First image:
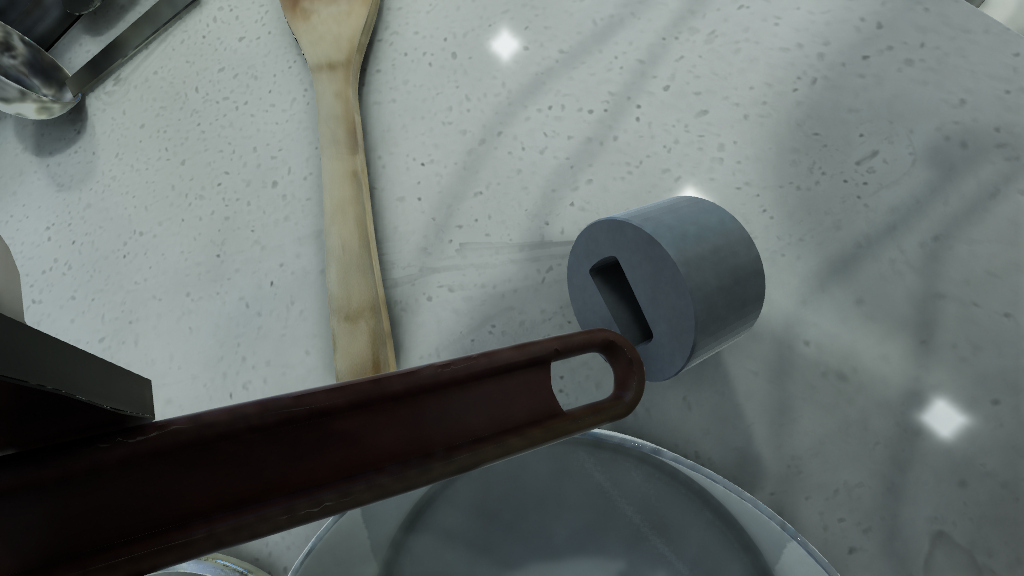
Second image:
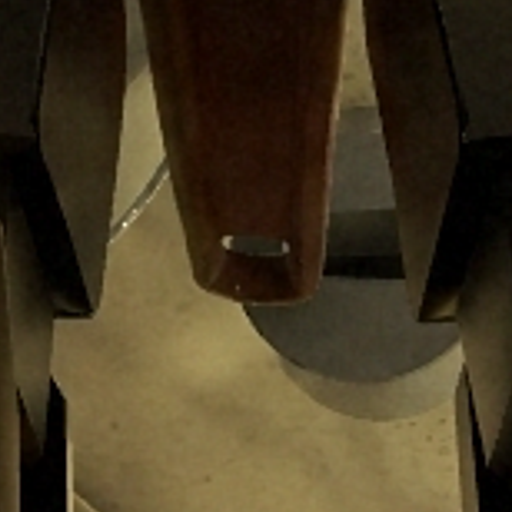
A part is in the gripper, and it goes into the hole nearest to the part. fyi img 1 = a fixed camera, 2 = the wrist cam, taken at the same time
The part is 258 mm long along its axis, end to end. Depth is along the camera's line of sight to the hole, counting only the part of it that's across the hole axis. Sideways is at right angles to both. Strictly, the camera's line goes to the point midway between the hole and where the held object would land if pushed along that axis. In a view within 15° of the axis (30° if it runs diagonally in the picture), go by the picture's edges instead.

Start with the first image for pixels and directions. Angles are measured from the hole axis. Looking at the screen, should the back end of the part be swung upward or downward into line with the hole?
downward

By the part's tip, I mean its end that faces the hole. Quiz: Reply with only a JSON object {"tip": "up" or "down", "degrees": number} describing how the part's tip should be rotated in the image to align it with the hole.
{"tip": "up", "degrees": 10}

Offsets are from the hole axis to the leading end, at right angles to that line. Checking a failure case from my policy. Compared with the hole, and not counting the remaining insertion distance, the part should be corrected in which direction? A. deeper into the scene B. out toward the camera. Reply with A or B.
A

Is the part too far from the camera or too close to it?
Too close to the camera, by 11.4 mm.

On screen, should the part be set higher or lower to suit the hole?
higher

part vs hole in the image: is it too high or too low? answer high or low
low

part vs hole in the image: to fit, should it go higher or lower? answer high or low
high
